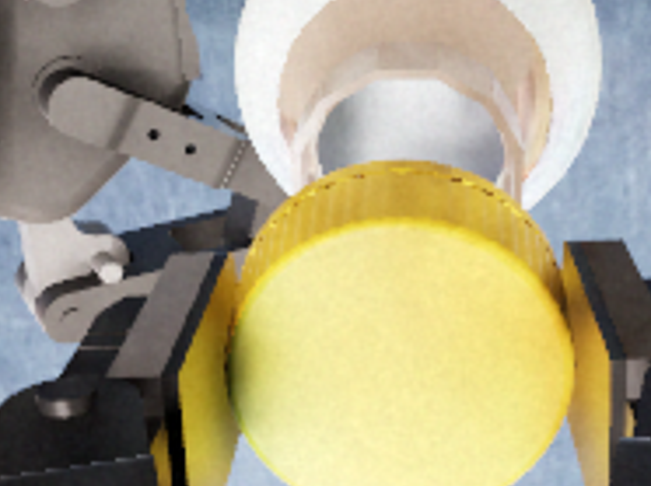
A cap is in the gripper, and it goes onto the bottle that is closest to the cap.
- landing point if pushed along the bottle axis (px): (406, 200)
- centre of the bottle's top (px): (408, 180)
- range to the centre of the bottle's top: 18.9 cm

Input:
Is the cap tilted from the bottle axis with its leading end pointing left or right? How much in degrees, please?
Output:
0.7° left

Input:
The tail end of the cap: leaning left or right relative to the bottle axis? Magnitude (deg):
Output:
0.7° right
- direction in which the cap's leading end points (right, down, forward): [-0.02, -0.40, 0.91]
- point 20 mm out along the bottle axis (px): (405, 242)
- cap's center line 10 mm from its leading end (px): (400, 349)

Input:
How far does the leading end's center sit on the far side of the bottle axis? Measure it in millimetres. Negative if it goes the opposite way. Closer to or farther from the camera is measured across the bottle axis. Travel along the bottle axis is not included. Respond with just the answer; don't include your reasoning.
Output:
3.1

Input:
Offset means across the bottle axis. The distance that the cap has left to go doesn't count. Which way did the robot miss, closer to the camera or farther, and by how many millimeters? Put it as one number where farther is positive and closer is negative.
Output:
+3.1 mm
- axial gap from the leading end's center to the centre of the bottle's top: 31.7 mm
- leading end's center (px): (401, 307)
